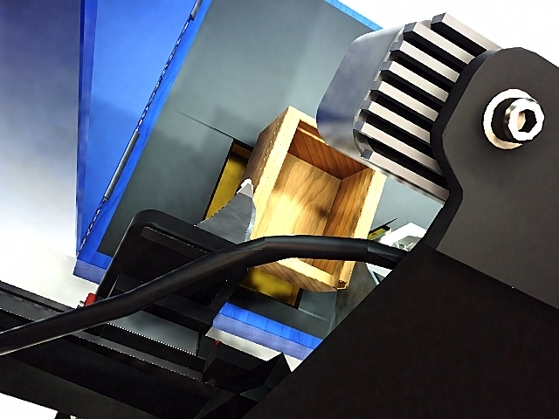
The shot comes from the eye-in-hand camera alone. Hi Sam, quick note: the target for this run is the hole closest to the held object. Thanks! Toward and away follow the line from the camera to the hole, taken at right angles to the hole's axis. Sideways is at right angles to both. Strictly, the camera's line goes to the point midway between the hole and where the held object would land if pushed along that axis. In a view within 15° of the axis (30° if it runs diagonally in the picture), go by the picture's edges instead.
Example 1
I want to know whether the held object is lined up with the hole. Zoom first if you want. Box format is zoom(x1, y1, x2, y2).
zoom(120, 90, 430, 400)
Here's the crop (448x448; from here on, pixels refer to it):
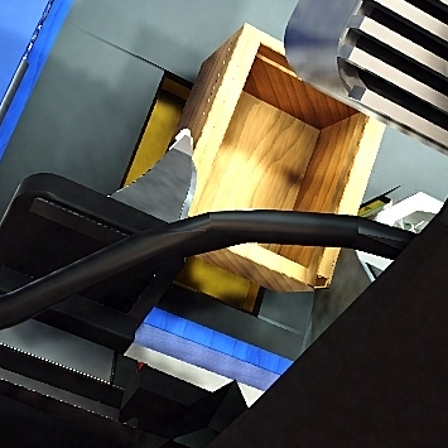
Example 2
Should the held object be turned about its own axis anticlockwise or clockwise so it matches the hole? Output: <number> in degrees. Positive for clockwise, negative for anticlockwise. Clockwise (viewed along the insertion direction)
-1
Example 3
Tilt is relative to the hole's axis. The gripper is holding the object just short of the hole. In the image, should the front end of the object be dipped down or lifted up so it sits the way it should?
down
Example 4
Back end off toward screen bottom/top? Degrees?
Toward screen bottom, 3°
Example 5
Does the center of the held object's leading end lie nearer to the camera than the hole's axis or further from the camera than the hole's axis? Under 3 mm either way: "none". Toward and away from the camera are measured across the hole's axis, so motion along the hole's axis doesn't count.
Further
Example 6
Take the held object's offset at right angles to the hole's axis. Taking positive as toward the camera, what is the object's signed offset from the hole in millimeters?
-9 mm
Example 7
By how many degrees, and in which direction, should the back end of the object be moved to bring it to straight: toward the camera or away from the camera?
4°, away from the camera
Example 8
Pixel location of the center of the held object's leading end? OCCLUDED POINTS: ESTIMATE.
(239, 176)
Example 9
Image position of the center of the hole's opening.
(210, 191)
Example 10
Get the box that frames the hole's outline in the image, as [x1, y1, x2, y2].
[96, 71, 308, 316]
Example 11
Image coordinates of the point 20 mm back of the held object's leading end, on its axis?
(266, 164)
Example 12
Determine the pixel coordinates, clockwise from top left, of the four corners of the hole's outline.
(165, 71), (308, 140), (256, 316), (96, 251)
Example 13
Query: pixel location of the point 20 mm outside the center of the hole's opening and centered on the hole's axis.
(238, 175)
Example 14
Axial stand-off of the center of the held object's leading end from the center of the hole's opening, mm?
3 mm
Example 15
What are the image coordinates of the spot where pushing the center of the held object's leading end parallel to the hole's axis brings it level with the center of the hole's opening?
(235, 178)
